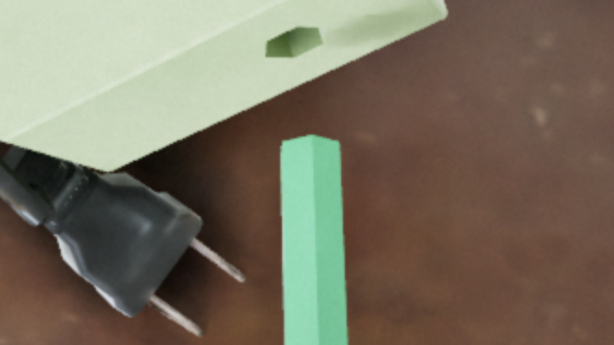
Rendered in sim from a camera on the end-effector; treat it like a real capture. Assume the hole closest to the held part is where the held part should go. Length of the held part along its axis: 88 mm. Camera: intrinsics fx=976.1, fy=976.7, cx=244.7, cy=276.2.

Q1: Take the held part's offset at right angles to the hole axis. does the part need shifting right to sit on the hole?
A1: yes
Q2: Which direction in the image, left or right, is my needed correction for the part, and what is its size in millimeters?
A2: Right, 1.9 mm
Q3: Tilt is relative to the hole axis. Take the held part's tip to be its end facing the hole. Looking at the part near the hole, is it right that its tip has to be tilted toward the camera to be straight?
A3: Yes
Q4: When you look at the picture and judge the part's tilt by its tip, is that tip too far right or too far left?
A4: The tip is too far right.
